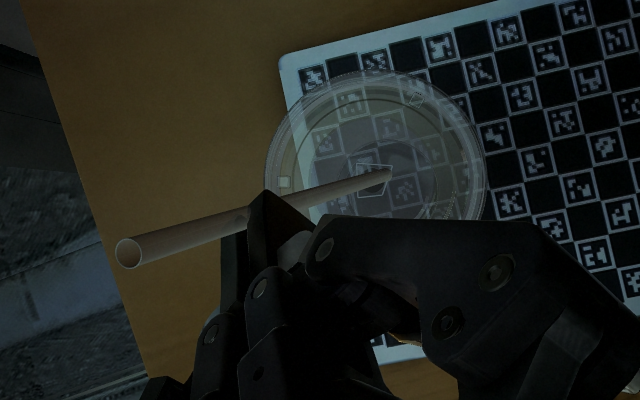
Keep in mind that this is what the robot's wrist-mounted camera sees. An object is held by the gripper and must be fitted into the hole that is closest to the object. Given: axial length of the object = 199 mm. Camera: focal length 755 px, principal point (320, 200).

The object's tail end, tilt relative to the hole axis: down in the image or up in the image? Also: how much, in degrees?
Down, 6.4°
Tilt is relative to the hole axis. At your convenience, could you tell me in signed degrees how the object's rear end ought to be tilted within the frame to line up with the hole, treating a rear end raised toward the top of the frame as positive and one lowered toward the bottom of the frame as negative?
+6.4°
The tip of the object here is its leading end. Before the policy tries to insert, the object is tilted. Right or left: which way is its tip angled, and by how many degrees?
Right, 10.3 degrees
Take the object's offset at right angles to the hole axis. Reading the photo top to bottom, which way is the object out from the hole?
Toward the top
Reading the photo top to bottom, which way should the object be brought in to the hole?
Toward the bottom
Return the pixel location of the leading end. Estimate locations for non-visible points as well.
(385, 174)
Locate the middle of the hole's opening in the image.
(372, 176)
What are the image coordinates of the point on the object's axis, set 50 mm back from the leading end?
(352, 184)
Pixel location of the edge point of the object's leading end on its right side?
(392, 174)
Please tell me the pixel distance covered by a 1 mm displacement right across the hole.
2.2
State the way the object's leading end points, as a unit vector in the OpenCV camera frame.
[0.33, -0.11, 0.94]
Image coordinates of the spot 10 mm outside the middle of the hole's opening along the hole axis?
(370, 176)
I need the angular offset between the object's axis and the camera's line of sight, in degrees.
15.0°
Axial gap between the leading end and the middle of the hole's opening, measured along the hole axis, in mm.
Can't tell exactly from nearly end-on: about 0 to 27 mm. A side view would settle it.
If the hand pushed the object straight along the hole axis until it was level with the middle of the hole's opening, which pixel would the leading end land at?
(386, 175)
